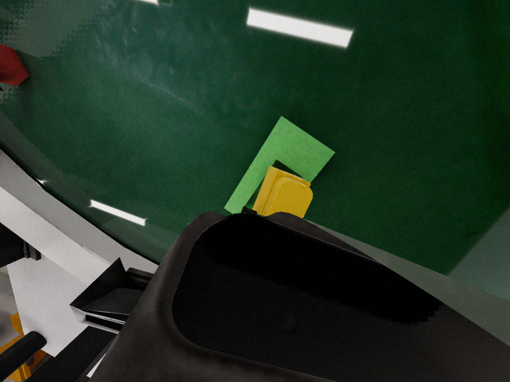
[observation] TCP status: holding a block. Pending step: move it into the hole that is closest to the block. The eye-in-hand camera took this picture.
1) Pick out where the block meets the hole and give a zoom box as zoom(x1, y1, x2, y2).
zoom(230, 130, 350, 250)
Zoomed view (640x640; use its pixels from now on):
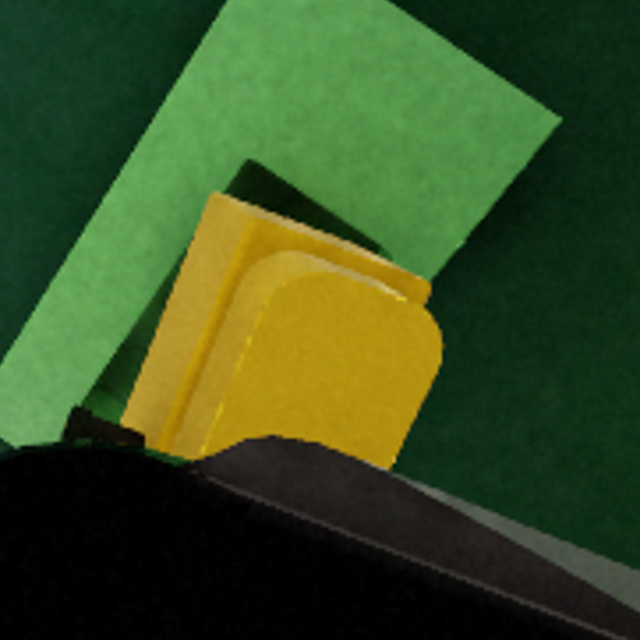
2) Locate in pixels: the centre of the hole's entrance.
(226, 337)
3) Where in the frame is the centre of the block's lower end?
(224, 361)
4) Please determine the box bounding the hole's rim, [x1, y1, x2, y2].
[76, 155, 396, 497]
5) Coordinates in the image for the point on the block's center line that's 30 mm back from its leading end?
(254, 414)
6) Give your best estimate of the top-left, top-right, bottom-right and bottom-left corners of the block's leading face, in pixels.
(211, 189), (355, 244), (235, 515), (100, 472)
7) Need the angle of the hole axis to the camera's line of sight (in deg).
17°
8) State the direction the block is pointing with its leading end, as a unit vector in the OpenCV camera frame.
[-0.06, -0.26, 0.96]
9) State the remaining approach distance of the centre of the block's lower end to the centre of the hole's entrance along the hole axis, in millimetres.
Can't tell exactly at this size: roughly 5 to 23 mm. A closer look would settle it.
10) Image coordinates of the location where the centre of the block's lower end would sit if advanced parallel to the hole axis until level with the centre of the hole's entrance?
(227, 349)
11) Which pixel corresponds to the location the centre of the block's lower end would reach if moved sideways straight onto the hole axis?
(223, 348)
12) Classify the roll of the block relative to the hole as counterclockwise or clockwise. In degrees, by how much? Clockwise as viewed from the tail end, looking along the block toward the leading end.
Counterclockwise, 12°
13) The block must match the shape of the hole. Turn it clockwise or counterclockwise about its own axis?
Clockwise
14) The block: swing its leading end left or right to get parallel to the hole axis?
Right
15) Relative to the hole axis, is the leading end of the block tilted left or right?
Left
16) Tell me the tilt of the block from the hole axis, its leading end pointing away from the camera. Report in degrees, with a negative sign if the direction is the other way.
3
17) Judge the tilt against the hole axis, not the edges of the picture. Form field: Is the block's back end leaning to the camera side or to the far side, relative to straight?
The back end leans 3° to the camera side.
